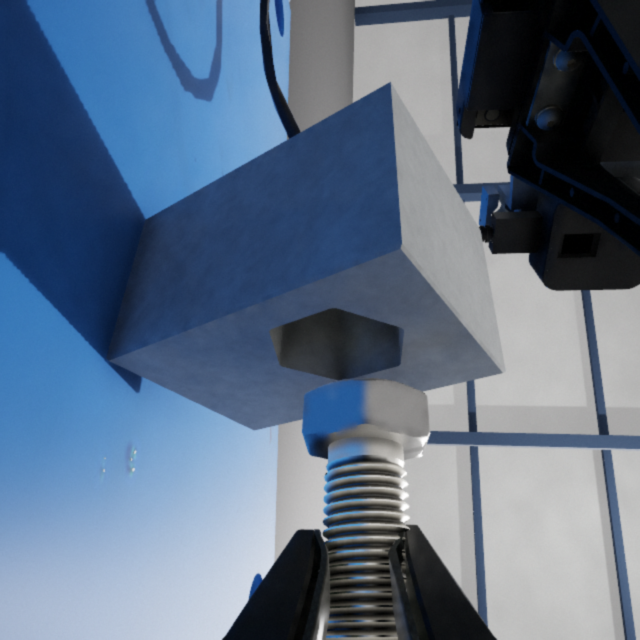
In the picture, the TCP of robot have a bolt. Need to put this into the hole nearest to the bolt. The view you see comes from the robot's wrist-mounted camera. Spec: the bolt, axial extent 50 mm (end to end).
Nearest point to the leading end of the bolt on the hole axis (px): (337, 396)
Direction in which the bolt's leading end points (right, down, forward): [0.03, -0.86, 0.51]
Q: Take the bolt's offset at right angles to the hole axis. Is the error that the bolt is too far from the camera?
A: Yes
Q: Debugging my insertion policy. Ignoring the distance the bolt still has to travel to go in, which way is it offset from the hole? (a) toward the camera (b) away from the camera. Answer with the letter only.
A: b
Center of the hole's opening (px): (337, 348)
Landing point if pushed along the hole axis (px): (364, 352)
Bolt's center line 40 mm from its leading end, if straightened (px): (368, 625)
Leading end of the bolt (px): (365, 400)
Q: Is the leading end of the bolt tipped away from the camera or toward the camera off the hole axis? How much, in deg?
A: Toward, 1.5°
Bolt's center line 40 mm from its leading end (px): (367, 625)
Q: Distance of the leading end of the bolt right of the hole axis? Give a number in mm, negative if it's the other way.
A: +5.6
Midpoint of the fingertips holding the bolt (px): (363, 565)
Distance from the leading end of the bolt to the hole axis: 5.9 mm
